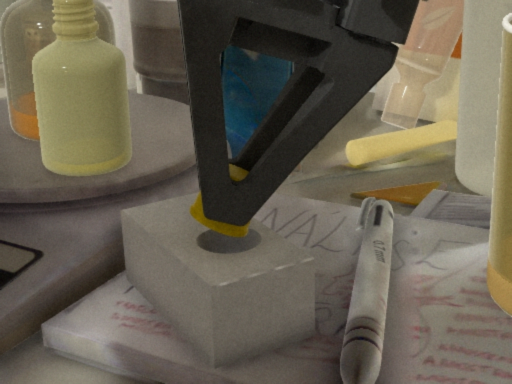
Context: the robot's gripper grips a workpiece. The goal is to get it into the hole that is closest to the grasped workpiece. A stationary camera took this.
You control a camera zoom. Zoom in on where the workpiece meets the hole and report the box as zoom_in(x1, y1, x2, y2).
zoom_in(150, 130, 290, 270)
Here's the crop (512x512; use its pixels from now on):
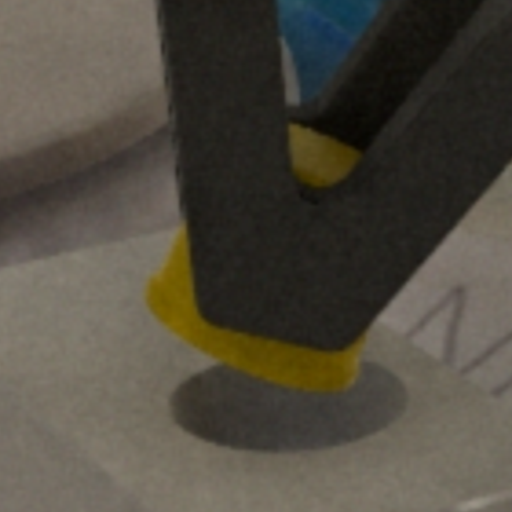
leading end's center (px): [249, 336]
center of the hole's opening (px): [288, 400]
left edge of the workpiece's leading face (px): [143, 295]
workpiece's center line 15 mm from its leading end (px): [310, 197]
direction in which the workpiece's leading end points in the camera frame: [-0.39, 0.88, 0.25]
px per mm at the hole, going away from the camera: 4.3
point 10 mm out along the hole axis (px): [284, 305]
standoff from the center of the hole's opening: 7.2 mm
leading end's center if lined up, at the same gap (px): [285, 331]
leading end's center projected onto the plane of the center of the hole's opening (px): [252, 405]
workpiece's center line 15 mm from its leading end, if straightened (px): [242, 190]

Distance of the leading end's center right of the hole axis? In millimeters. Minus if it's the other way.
-3.5

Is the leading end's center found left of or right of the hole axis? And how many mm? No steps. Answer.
left, 3.5 mm

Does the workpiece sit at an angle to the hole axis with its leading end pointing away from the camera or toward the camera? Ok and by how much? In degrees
toward, 5°

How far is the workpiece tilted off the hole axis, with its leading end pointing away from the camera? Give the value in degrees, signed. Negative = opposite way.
-5

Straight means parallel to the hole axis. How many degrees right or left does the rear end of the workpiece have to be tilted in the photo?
25° left.
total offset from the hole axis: 3.6 mm
